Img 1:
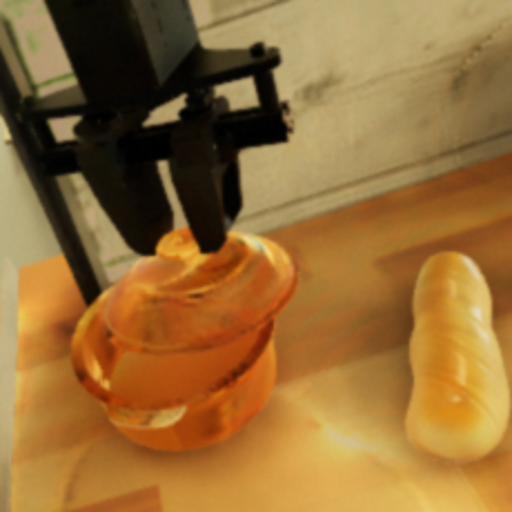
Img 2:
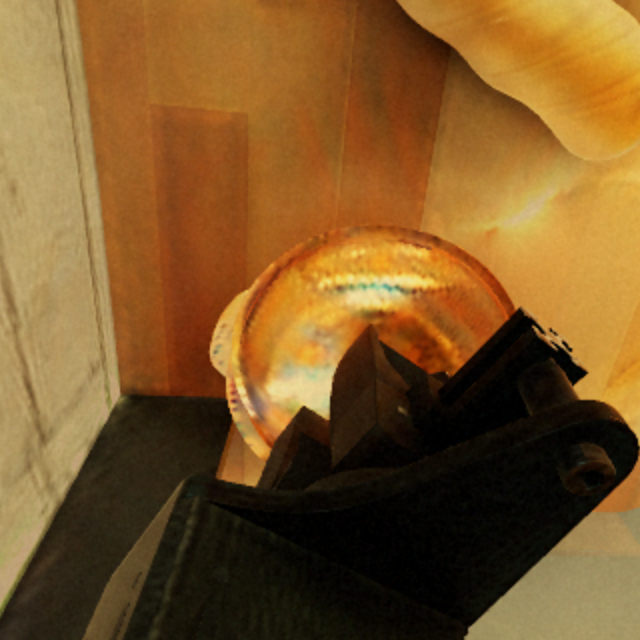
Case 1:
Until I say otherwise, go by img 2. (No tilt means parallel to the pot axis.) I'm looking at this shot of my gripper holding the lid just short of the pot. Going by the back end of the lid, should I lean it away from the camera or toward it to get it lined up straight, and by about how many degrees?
Away from the camera, 2.3°

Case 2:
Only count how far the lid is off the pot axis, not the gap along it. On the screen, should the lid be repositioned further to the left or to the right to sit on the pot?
It should be repositioned further to the left.

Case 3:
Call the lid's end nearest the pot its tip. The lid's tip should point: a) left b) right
a

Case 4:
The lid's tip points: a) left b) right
b

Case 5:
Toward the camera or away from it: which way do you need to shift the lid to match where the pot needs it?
Away

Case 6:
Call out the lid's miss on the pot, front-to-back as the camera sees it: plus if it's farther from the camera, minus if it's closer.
-15.1 mm
